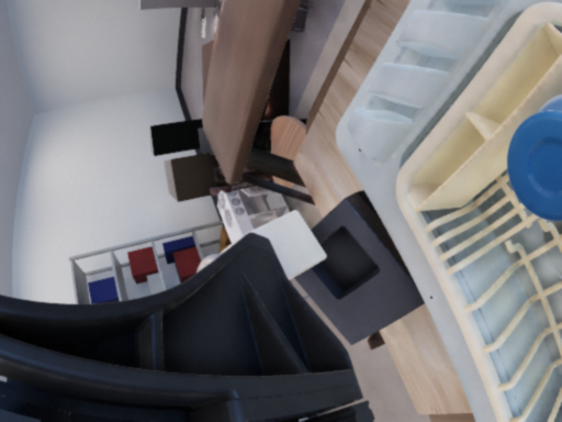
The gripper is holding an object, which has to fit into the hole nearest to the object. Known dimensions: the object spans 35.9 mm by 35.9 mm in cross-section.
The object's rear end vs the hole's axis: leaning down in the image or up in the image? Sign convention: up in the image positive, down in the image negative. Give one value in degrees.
3.0

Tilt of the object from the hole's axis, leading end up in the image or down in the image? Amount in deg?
Down, 3.0 deg
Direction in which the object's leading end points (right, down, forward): [0.50, -0.14, 0.86]
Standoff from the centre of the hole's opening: 19 mm
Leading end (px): x=292, y=246
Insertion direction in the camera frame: [0.49, -0.19, 0.85]

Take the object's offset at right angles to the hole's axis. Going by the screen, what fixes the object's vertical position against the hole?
Bring it lower
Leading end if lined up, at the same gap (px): x=331, y=275
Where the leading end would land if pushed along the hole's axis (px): x=304, y=238

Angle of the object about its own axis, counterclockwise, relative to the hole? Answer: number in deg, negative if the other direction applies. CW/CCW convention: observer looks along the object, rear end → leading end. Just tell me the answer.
-7.1

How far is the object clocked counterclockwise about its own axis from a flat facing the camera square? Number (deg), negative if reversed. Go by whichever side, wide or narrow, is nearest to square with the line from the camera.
4.7
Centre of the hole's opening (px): x=340, y=264

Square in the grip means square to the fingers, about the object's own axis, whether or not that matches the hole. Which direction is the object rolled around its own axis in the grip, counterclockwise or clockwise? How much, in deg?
Clockwise, 6.7 deg

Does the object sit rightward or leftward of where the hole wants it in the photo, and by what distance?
Leftward, 28 mm
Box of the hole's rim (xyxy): [302, 224, 381, 300]
